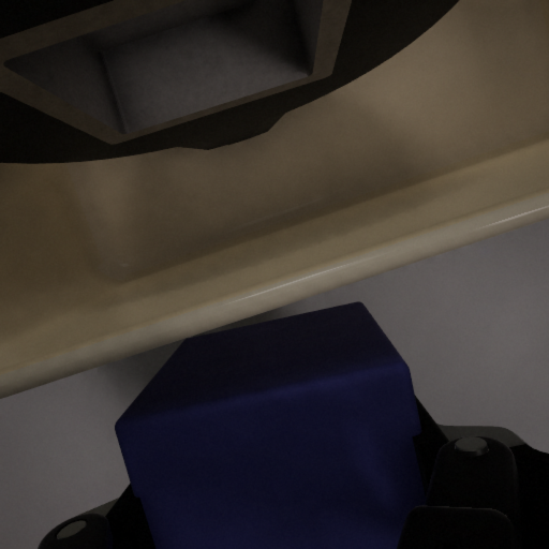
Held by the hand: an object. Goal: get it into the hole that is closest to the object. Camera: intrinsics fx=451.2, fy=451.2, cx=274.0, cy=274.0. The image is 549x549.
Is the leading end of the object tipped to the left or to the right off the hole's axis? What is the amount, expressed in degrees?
Right, 3.3 degrees

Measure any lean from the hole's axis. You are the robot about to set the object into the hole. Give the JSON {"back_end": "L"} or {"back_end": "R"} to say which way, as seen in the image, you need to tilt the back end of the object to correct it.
{"back_end": "R"}

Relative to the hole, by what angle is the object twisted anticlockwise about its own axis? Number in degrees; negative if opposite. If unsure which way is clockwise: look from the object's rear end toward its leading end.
1.3

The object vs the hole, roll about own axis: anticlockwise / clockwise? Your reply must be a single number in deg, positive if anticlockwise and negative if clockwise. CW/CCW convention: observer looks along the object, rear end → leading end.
1.3

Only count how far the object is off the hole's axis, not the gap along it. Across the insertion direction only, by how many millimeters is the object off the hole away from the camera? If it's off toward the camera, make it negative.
+3.3 mm

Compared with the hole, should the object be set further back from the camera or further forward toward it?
Further forward

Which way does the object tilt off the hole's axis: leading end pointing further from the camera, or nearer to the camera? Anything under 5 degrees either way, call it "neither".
neither

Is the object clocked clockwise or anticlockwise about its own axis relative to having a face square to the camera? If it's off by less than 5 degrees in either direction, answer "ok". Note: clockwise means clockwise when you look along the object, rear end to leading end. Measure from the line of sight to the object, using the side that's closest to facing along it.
Anticlockwise

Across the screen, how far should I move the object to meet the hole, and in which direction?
3.5 mm to the right
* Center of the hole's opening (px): (196,70)
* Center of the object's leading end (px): (265,347)
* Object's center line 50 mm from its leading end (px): (307,519)
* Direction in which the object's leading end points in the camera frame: [-0.22, -0.97, -0.13]
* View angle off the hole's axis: 69.1 degrees
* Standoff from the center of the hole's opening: 69.7 mm
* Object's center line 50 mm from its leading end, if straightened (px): (318,522)
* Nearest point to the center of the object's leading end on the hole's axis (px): (279,345)
